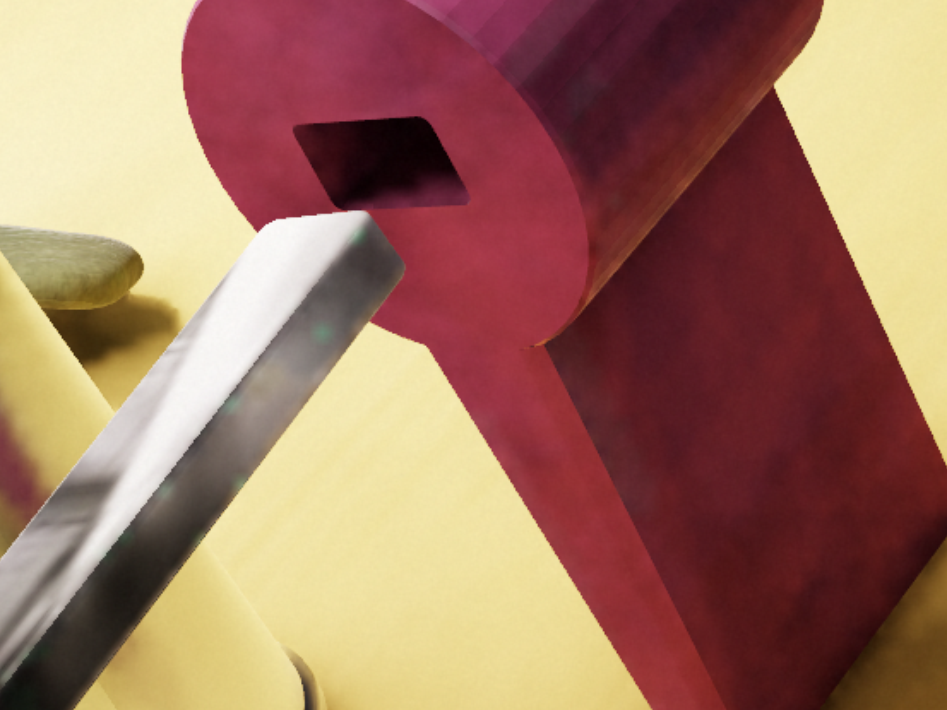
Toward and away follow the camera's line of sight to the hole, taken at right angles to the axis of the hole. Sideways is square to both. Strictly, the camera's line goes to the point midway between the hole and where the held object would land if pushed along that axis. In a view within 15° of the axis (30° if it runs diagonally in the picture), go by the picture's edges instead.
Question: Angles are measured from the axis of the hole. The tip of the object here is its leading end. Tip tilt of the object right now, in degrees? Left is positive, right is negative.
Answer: +4°
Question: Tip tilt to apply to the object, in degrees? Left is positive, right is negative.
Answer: -4°
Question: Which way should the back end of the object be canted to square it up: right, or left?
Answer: It should be canted left.
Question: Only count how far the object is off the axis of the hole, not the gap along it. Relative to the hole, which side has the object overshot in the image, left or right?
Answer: Right
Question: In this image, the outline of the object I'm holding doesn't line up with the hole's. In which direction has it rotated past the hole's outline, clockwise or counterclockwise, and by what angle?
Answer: Counterclockwise, 5°.
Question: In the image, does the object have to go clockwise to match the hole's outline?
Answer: Yes.
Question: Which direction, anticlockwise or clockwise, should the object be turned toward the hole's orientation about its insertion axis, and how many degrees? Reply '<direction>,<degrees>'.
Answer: clockwise,5
